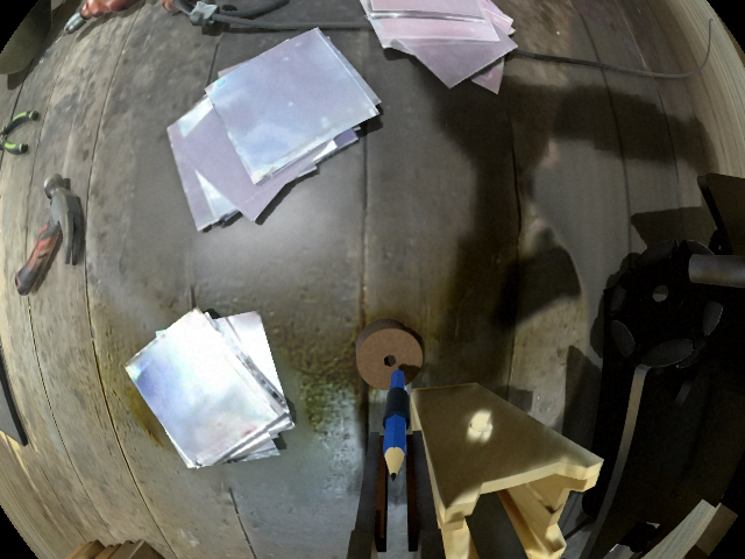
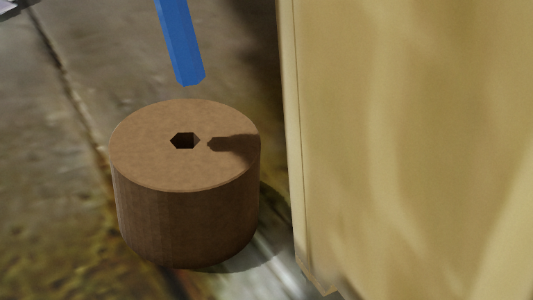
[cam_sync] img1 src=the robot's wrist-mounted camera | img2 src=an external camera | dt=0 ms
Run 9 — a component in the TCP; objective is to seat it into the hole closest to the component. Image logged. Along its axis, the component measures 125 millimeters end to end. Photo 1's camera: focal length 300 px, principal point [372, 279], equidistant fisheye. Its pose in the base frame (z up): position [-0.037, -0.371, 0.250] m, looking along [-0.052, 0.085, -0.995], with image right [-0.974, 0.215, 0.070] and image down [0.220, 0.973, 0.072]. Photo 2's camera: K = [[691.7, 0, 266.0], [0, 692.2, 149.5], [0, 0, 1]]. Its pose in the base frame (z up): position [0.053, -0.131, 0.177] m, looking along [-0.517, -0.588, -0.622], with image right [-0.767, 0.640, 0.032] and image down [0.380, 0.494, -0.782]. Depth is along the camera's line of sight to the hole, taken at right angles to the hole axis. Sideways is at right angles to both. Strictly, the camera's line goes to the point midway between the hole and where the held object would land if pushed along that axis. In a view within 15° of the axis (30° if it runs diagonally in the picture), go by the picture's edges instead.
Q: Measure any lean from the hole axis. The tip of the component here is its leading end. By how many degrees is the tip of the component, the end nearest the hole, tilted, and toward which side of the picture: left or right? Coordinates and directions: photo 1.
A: 6° to the right

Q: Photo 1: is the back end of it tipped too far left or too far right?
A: left

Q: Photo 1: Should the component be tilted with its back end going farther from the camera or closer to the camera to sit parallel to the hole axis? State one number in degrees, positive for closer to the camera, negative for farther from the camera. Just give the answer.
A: -10

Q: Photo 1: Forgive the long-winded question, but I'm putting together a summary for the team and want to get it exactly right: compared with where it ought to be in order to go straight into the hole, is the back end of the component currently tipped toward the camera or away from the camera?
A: Toward

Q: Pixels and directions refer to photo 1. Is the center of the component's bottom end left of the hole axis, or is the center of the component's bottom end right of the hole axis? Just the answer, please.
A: right

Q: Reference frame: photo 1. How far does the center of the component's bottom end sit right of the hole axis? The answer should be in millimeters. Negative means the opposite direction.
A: 1.5

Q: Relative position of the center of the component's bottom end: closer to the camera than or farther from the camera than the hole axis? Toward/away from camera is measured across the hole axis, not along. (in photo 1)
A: farther
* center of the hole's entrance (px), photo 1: [390, 360]
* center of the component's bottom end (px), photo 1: [398, 375]
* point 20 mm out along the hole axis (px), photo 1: [393, 370]
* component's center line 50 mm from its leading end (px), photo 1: [397, 400]
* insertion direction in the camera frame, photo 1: [-0.07, -0.07, 0.99]
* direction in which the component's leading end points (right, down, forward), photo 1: [0.09, 0.05, 0.99]
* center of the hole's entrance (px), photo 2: [185, 140]
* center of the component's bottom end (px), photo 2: [191, 78]
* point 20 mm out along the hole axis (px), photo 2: [182, 91]
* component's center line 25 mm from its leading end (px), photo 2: [171, 6]
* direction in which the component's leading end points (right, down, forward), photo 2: [0.17, 0.79, 0.59]
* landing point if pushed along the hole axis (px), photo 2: [194, 142]
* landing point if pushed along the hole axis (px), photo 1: [393, 363]
